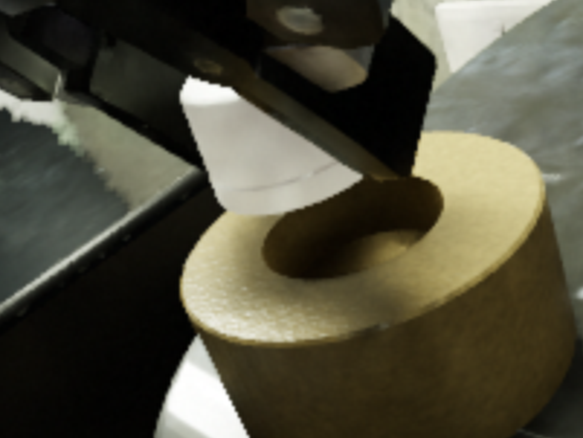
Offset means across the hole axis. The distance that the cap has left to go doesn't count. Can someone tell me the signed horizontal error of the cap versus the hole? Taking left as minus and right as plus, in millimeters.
-4.5 mm

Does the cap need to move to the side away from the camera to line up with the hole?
No

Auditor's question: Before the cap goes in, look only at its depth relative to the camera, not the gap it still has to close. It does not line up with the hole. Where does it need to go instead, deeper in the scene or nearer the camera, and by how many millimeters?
Nearer the camera, 6.2 mm

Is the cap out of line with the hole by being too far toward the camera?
No
